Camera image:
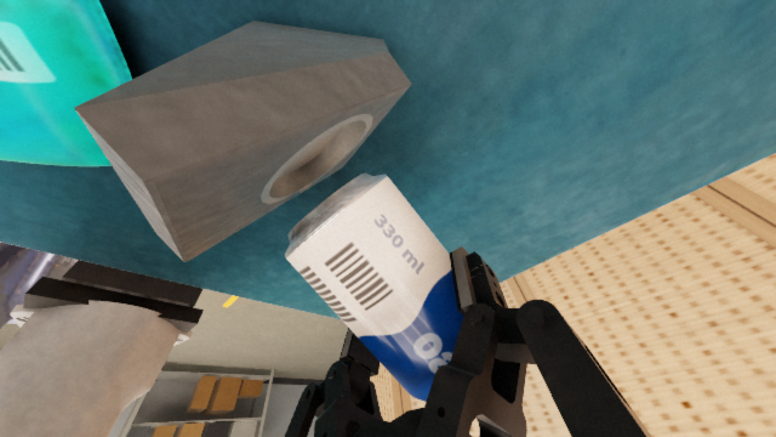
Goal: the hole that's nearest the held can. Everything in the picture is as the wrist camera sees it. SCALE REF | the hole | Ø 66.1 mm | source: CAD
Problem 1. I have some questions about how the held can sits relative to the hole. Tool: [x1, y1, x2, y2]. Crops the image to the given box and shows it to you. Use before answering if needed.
[160, 30, 540, 410]
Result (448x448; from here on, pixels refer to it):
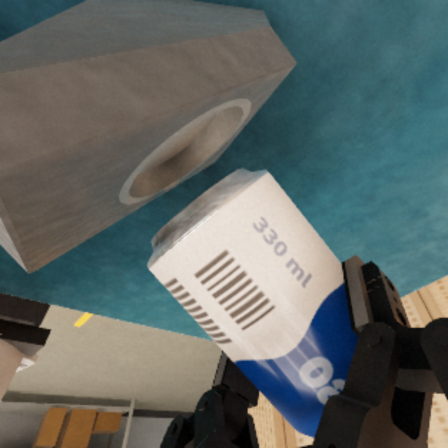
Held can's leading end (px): (198, 203)
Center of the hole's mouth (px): (190, 154)
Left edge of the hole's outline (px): (133, 197)
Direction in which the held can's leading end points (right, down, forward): [-0.63, -0.77, -0.12]
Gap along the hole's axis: 21.9 mm
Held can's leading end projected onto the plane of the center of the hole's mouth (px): (165, 164)
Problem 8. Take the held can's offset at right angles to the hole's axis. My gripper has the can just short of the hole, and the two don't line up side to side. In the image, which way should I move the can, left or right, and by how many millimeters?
Right, 11.2 mm
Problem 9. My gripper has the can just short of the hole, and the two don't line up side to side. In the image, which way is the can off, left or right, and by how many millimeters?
Left, 11.2 mm
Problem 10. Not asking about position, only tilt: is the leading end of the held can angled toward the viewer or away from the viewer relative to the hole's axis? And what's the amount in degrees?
0°
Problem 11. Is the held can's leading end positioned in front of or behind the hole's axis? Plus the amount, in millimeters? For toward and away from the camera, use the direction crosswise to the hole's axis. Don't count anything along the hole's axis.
Unclear from this view: probably between 20.0 mm in front and 7.0 mm in front. I'd look again from closer, or from another side.
